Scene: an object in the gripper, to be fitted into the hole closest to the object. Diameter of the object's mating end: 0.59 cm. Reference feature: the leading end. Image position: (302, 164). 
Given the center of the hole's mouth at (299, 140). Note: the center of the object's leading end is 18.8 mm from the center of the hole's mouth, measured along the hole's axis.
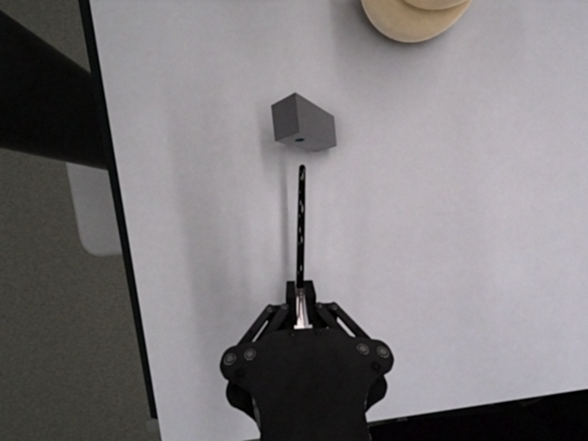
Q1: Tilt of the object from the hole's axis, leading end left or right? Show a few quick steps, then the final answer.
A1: Leading end at (302, 164)
50 mm back along its center line: (301, 227)
If it were straight, that would be at (308, 227)
The difference has a component of 7.4 px left
At about 1.24 px/mm, that's 7.4 / 1.24 = 6.0 mm
Its tail end leans asin(6.0 / 50) = 7° that way, so its leading end points right
Answer: Right
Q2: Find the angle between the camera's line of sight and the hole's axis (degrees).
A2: 73 deg
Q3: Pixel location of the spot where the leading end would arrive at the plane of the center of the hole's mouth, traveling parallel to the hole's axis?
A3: (299, 140)
